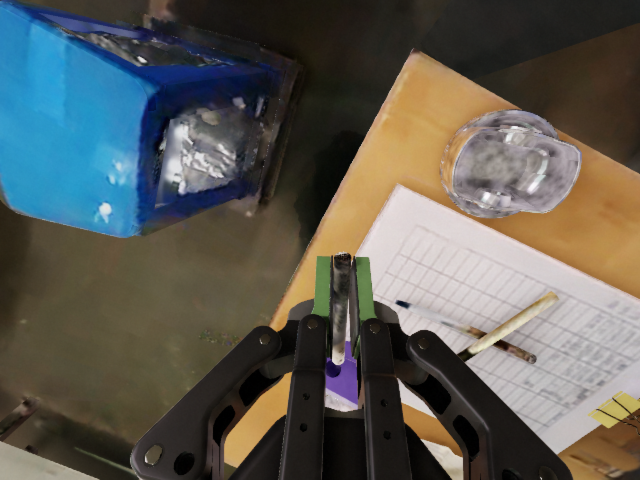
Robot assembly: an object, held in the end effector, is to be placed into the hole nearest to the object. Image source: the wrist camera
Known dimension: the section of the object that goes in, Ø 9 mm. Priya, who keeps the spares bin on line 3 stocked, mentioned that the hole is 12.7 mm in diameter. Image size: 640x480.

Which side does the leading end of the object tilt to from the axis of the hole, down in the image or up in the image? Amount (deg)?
Down, 14°

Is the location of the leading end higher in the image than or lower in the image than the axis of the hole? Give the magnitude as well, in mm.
Higher, 3.3 mm

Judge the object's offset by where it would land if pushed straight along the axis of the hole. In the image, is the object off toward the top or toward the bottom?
Top

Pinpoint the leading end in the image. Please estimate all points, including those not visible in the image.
(338, 359)

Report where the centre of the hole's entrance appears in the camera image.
(332, 368)

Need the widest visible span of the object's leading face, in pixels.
12 px

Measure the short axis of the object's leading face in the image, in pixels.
11 px

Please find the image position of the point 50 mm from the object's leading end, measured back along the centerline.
(339, 317)

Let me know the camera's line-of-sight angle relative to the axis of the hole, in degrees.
17°

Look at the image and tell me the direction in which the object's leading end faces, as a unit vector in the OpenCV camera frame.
[0.02, 0.77, 0.64]

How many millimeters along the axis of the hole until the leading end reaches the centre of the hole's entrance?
12.5 mm

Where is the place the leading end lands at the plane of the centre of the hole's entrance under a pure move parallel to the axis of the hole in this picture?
(341, 363)

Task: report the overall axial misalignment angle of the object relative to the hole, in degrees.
18°

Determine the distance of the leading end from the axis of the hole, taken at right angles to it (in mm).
7.3 mm
